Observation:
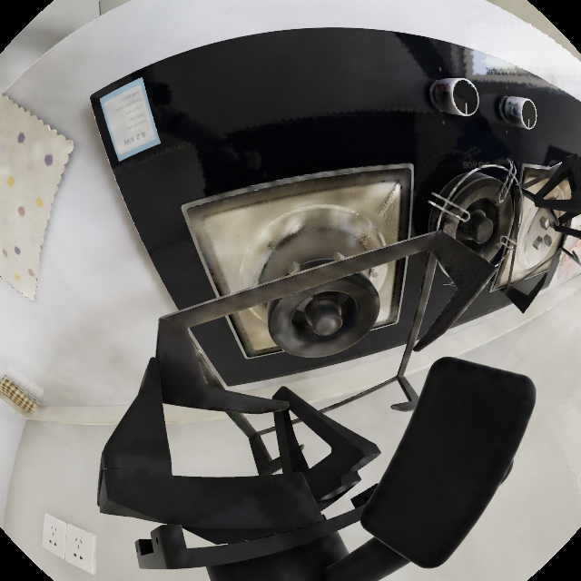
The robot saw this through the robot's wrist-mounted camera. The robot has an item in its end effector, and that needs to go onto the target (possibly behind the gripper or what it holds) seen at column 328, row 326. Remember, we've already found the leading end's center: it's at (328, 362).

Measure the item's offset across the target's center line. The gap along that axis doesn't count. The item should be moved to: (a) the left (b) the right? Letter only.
b
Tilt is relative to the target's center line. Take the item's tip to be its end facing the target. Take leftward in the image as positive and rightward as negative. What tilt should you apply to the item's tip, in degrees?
-9°
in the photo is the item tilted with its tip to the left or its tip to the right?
left
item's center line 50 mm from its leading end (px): (351, 406)
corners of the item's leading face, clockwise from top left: (156, 317), (442, 228), (402, 376), (248, 438)
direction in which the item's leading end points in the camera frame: [-0.31, -0.57, 0.76]
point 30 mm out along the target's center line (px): (336, 347)
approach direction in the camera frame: [-0.15, -0.61, 0.78]
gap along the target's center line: 44 mm
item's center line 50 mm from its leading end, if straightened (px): (342, 409)
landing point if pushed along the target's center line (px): (318, 329)
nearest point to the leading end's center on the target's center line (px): (339, 359)
